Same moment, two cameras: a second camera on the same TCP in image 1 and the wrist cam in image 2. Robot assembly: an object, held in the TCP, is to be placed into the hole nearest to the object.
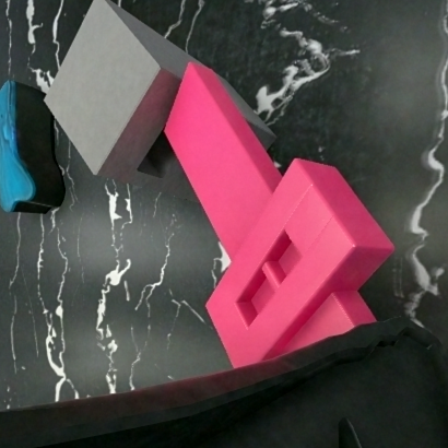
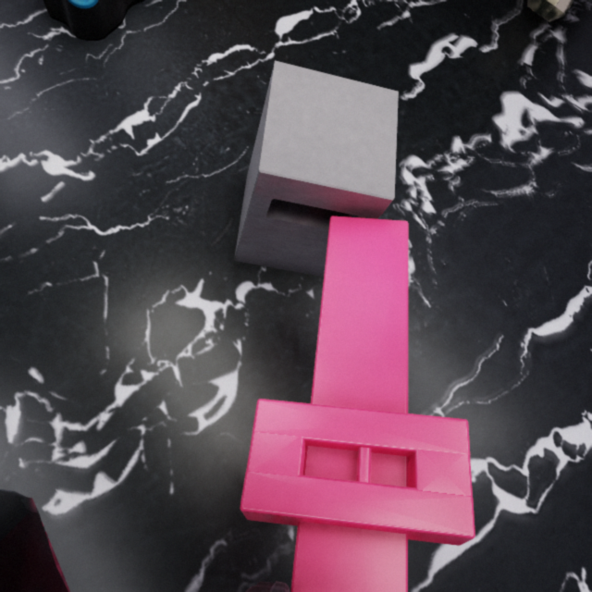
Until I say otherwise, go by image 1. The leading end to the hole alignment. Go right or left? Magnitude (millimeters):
Left, 13.6 mm
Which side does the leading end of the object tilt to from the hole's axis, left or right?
Right
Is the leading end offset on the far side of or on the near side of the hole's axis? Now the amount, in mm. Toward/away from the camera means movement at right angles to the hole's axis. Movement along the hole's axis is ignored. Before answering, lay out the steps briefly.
Image 1: leading end at (187, 101), hole at (170, 143)
Image 2: leading end at (368, 225), hole at (311, 216)
Let g be the gap along the axis, d the offset away from image 1's camera, and s the offset to the right in image 1
s ≈ 13.6 mm
In image 1 it looks -6.8 mm out along the axis: 0.74 g + 0.68 d - 0.04 s = -6.8
In image 2 it looks 18.8 mm across the axis (right is positive): -0.52 d + 0.85 s = 18.8
Solving: g = 4.3 mm, d = -13.9 mm
Answer: Near side, 13.9 mm
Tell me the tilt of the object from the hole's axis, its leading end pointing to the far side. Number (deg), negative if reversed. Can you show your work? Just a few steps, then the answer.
Leading end at (187, 101)
50 mm back along its center line: (246, 204)
If it were straight, that would be at (273, 204)
The difference has a component of 13.9 px to the near side
At about 1.81 px/mm, that's 13.9 / 1.81 = 7.7 mm
Its rear end leans asin(7.7 / 50) = 9° that way, so its leading end points to the far side
Answer: 9
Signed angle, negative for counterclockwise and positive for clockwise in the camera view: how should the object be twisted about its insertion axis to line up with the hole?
16°
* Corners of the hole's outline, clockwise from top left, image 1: (180, 102), (205, 116), (162, 178), (135, 170)
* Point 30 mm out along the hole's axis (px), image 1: (214, 199)
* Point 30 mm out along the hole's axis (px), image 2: (303, 299)
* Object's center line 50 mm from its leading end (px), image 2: (360, 365)
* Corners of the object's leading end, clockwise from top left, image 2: (330, 214), (408, 220), (404, 236), (329, 231)
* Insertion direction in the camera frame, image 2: [0.10, -0.93, 0.35]
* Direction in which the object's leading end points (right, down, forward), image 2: [0.12, -0.84, 0.52]
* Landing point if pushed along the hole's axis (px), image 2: (368, 215)
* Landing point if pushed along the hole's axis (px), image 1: (180, 93)
